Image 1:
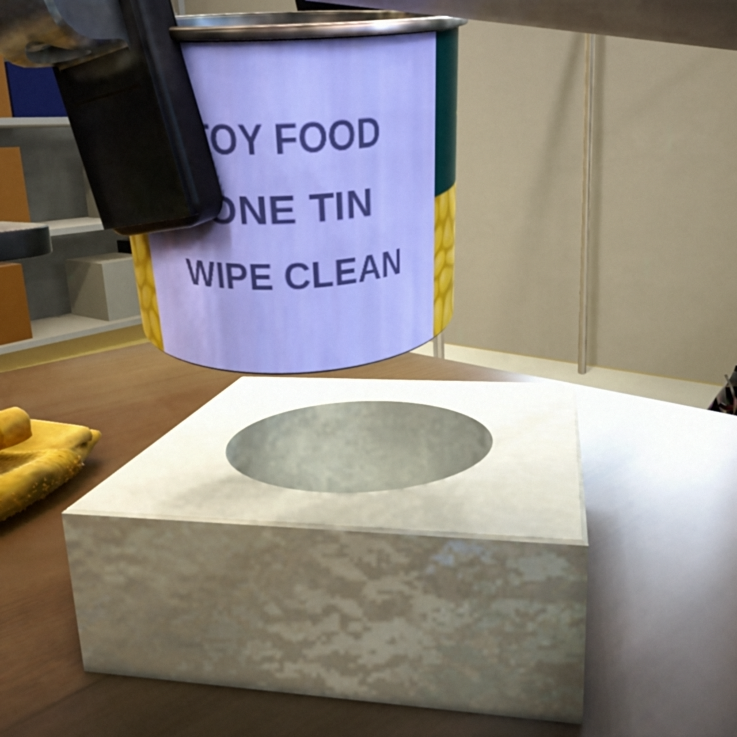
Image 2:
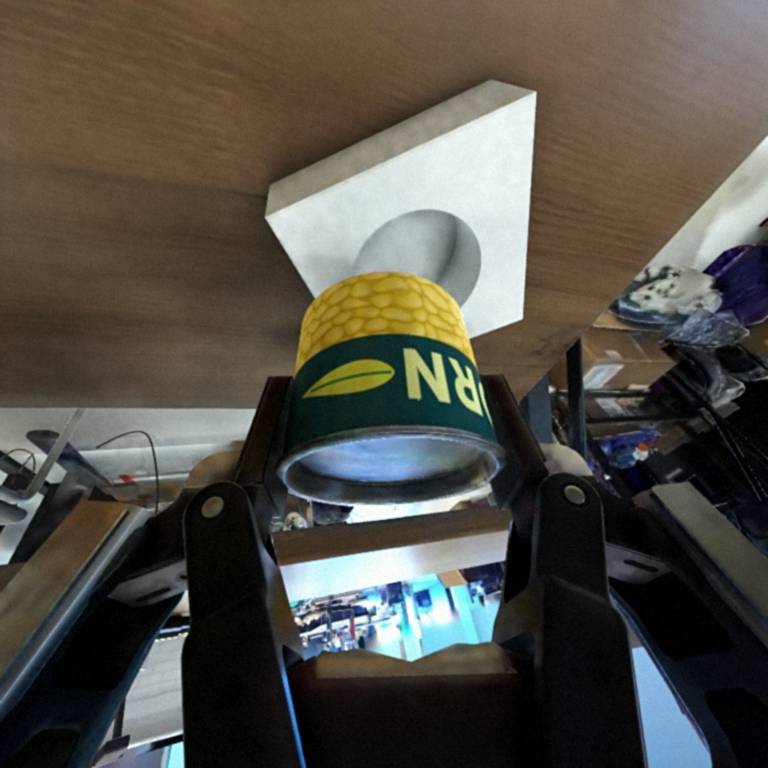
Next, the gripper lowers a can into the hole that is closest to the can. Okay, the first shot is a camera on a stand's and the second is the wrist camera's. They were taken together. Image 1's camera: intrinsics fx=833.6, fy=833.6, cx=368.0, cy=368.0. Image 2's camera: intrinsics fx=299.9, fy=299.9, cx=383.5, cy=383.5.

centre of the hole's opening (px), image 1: (359, 439)
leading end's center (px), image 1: (299, 310)
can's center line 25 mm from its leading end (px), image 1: (292, 190)
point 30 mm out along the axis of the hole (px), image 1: (353, 317)
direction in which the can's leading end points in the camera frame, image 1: [0.02, 0.91, 0.42]
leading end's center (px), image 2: (383, 339)
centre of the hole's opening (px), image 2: (416, 281)
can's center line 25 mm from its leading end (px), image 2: (386, 392)
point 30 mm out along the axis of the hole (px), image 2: (434, 320)
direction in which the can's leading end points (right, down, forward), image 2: [-0.04, -0.83, 0.56]
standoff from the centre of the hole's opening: 0.0360 m
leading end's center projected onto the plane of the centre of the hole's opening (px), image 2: (369, 289)
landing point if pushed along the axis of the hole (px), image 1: (309, 473)

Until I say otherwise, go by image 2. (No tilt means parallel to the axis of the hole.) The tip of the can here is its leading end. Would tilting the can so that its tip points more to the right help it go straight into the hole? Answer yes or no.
no

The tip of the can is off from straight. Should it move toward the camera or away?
away

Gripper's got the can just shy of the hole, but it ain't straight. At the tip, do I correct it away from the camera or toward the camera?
Away

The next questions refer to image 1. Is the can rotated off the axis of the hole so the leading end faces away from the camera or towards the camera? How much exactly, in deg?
10.1° away

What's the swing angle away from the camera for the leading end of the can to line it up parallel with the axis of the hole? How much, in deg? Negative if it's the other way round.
-10.1
